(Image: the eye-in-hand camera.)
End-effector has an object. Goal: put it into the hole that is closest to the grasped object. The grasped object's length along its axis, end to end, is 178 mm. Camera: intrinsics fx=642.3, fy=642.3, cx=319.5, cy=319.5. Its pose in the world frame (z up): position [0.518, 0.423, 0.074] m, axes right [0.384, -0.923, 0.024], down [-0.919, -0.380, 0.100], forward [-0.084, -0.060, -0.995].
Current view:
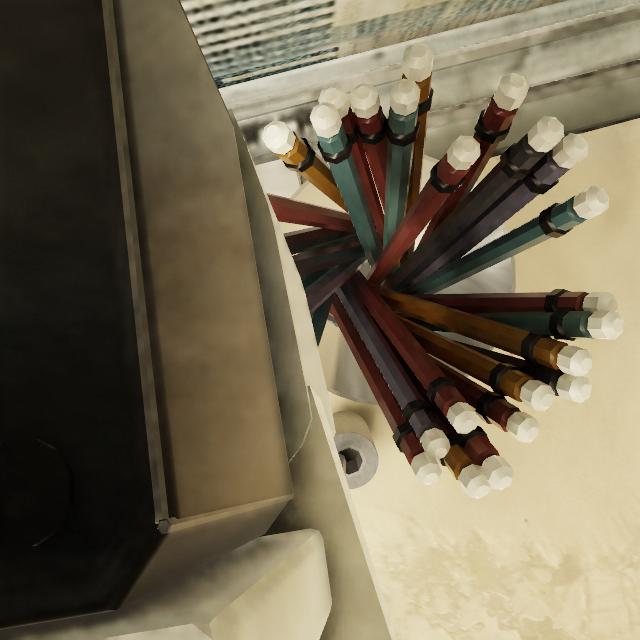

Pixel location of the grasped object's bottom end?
(338, 460)
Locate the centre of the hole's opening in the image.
(349, 461)
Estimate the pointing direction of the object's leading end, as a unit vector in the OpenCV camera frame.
[0.06, -0.03, 1.00]
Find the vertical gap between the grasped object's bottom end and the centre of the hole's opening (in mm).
1.4
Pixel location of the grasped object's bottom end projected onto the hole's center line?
(349, 462)
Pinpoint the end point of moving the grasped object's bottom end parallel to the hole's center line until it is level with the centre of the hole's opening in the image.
(338, 459)
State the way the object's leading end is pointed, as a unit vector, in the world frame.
[-0.03, -0.10, -0.99]
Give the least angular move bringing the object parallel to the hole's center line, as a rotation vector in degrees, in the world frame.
[6, -2, 0]
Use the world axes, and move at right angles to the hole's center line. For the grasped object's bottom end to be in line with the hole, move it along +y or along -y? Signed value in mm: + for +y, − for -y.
-4.8
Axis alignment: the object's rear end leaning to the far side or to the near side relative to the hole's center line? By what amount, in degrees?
Unclear from this view: somewhere between 20 degrees to the near side and 29 degrees to the far side. I'd look again from closer, or from another side.
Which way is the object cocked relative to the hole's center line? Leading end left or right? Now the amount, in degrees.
Can't tell exactly from this view: probably between 19 degrees left and 30 degrees right. I'd look again from closer, or from another side.
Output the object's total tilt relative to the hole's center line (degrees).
6
